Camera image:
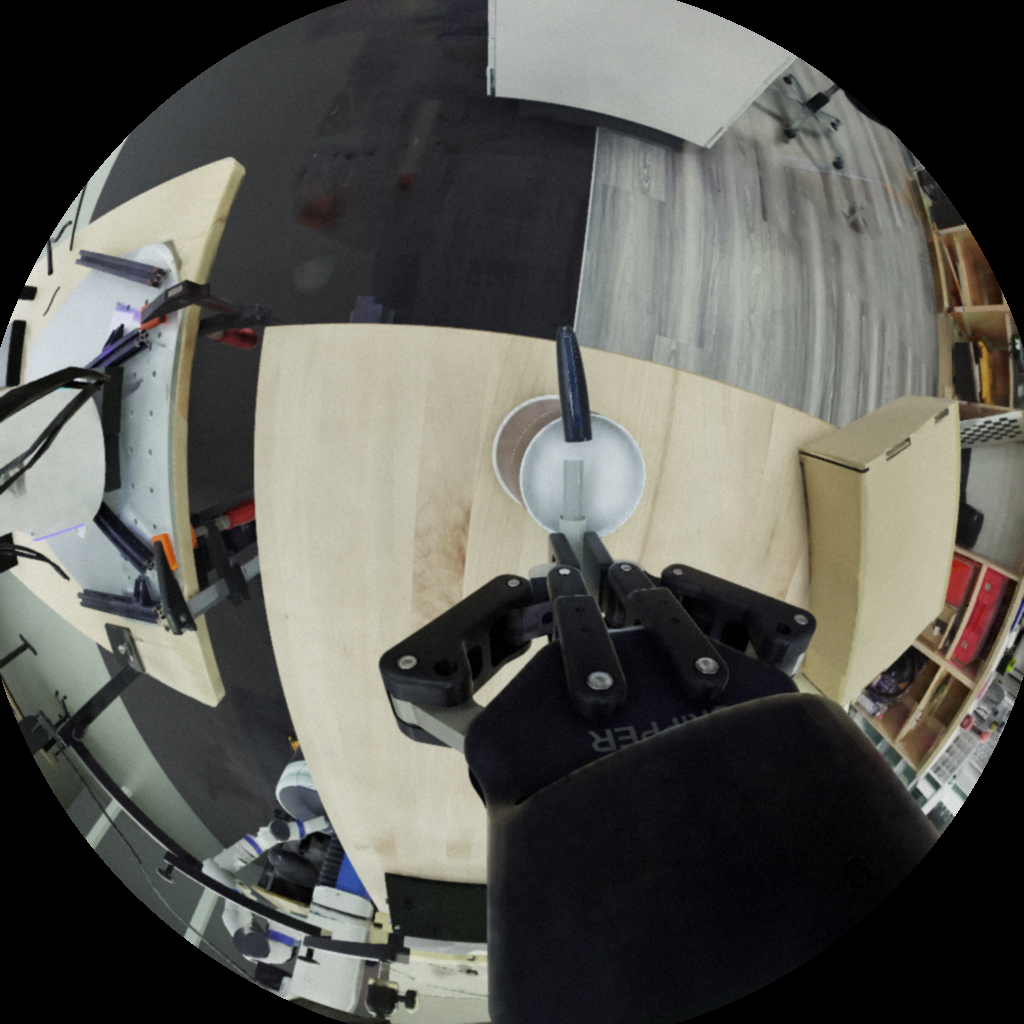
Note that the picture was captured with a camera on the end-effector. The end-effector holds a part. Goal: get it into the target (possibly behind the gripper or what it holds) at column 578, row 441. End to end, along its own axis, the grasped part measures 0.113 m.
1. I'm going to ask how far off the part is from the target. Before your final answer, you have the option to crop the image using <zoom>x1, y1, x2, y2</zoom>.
<zoom>500, 410, 620, 530</zoom>
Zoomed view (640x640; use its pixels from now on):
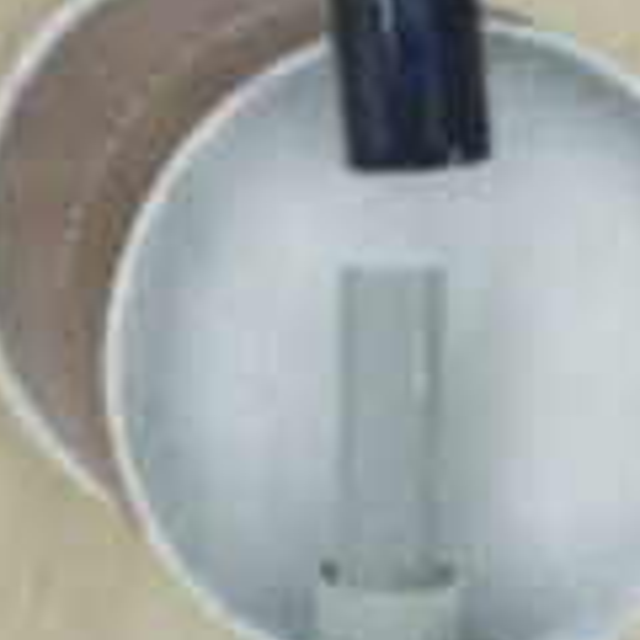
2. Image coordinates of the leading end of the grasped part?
[392, 261]
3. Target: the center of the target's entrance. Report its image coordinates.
[420, 165]
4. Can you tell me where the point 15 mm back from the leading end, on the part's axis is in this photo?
[390, 438]
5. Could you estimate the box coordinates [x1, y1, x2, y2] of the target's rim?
[357, 157, 482, 173]
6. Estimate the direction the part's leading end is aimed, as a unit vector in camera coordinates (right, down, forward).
[-0.02, -0.96, -0.27]
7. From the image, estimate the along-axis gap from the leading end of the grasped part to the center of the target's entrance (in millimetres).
7.7
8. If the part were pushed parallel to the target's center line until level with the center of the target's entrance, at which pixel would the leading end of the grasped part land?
[383, 168]
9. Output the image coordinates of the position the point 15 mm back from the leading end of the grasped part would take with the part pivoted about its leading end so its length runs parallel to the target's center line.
[409, 438]
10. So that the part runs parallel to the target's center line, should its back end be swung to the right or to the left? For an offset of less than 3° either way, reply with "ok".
right
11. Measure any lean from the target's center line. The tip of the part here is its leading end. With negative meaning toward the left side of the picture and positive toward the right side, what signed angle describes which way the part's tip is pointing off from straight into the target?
+6°
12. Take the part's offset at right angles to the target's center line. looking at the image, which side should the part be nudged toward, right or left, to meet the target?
right
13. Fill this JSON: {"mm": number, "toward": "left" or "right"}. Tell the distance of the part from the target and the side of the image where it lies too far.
{"mm": 3.0, "toward": "left"}
